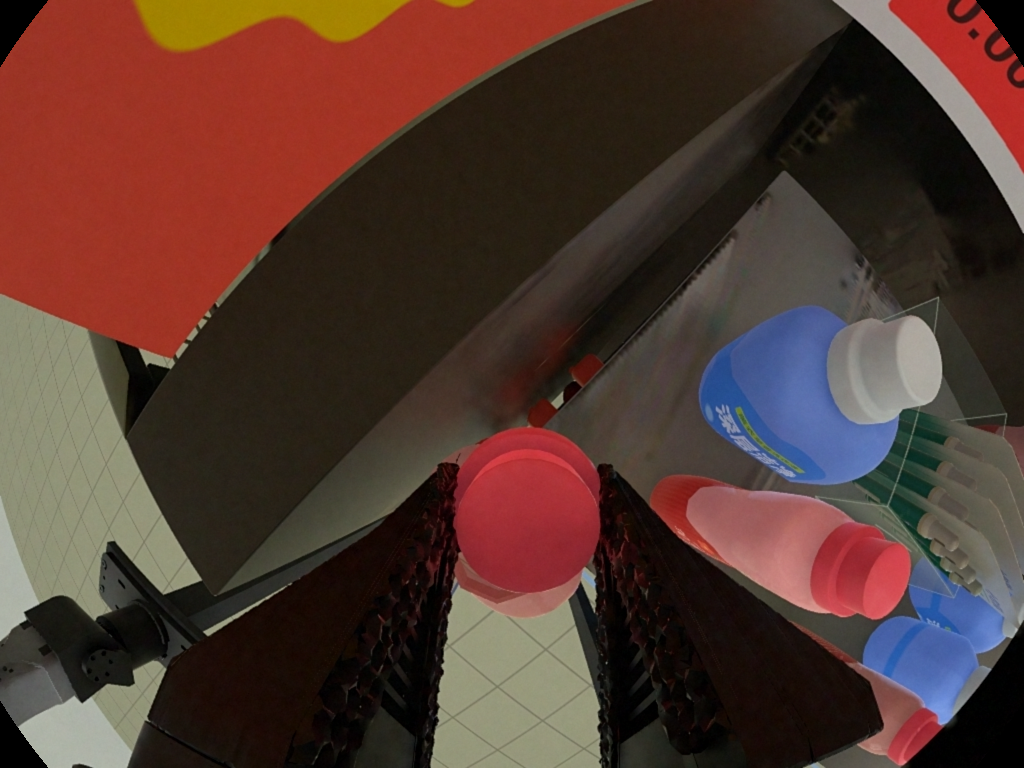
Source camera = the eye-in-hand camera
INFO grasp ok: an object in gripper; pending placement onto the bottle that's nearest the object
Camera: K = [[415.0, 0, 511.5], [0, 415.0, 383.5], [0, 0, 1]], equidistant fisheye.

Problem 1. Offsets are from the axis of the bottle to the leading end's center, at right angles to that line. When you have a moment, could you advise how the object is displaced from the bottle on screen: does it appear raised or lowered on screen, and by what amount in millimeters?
Raised, 19 mm
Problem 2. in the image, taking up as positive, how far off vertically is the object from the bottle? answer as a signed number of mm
+19 mm
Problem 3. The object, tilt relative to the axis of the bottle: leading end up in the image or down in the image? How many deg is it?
up, 5 deg
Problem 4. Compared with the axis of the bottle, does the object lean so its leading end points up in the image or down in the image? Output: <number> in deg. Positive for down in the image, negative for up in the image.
-5
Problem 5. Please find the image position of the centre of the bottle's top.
(498, 555)
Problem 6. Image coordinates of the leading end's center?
(527, 498)
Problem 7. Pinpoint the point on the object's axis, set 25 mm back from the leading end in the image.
(528, 527)
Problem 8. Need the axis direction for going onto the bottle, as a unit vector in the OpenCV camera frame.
[0.03, 0.14, 0.99]
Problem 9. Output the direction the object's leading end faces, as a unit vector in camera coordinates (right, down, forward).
[0.03, 0.05, 1.00]
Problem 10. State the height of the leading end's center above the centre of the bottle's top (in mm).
13 mm
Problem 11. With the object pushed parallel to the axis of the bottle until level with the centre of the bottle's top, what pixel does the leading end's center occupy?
(527, 492)
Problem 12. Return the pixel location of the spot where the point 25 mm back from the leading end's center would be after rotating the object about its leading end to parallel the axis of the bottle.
(529, 516)
